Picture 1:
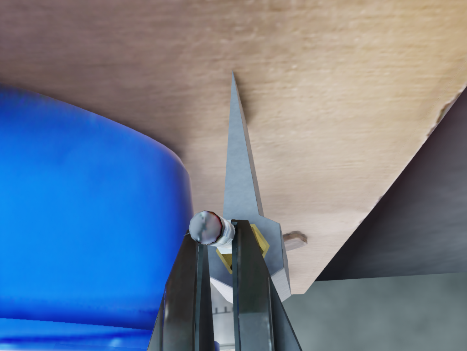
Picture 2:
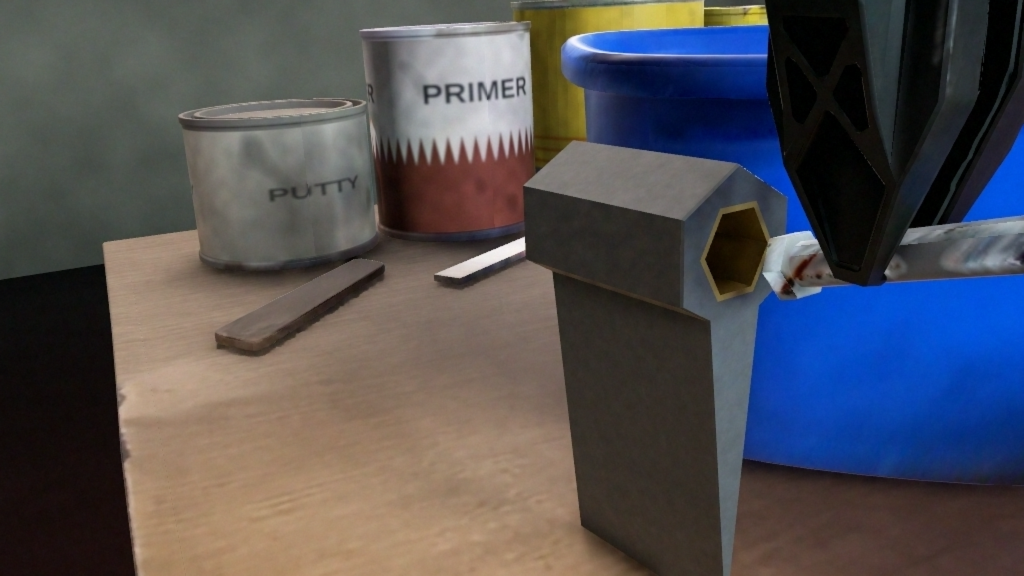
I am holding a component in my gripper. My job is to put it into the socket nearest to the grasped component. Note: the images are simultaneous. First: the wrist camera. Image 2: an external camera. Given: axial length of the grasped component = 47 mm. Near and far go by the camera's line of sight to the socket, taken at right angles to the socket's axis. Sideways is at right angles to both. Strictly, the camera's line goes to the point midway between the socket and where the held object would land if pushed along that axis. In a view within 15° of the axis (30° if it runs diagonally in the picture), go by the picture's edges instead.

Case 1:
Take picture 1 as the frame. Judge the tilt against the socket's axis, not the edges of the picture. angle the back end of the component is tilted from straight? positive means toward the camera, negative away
+15°
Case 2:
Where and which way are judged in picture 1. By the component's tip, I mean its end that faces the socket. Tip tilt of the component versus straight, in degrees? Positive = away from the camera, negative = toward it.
+15°
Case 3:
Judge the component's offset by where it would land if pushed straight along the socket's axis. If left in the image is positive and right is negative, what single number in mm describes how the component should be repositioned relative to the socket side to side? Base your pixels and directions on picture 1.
-1.7 mm
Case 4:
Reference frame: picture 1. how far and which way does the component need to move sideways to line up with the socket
1.7 mm right
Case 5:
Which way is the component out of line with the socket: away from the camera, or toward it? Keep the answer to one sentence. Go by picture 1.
It is out of line away from the camera.
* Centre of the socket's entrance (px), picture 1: x=242, y=248
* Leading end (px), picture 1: x=230, y=236
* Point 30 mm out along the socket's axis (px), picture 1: x=226, y=215
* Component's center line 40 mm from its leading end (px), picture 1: x=210, y=229
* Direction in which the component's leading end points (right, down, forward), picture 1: [0.11, 0.17, 0.98]
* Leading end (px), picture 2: x=784, y=266
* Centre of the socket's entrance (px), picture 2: x=737, y=251
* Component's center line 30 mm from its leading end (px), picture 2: x=955, y=251
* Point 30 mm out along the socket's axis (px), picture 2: x=898, y=289
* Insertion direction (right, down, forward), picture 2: [-0.58, -0.21, 0.78]
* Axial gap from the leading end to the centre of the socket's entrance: 8.1 mm
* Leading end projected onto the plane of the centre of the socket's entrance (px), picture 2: x=746, y=257
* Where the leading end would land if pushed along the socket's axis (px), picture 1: x=235, y=244
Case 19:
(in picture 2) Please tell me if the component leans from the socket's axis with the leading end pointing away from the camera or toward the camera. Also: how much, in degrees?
Away, 7°
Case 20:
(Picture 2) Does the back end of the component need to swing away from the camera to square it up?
Yes
